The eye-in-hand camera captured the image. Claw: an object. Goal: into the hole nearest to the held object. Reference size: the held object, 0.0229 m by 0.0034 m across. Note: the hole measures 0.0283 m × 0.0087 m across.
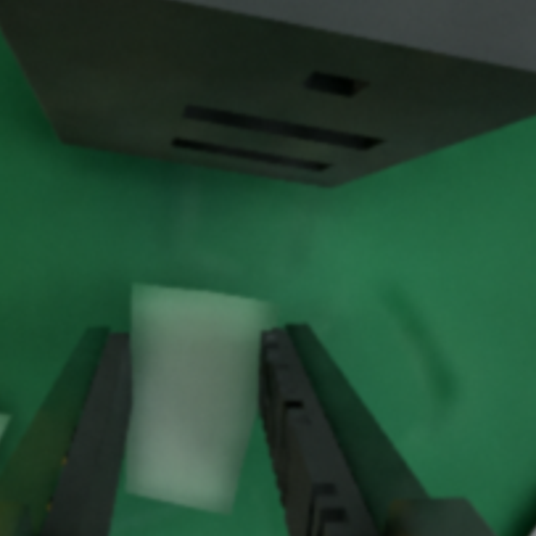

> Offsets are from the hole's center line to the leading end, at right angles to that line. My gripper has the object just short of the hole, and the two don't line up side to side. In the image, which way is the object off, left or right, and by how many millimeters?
Left, 7.2 mm
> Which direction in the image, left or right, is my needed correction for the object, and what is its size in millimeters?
Right, 7.2 mm
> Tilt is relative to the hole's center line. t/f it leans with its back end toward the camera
true
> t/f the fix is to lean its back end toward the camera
false
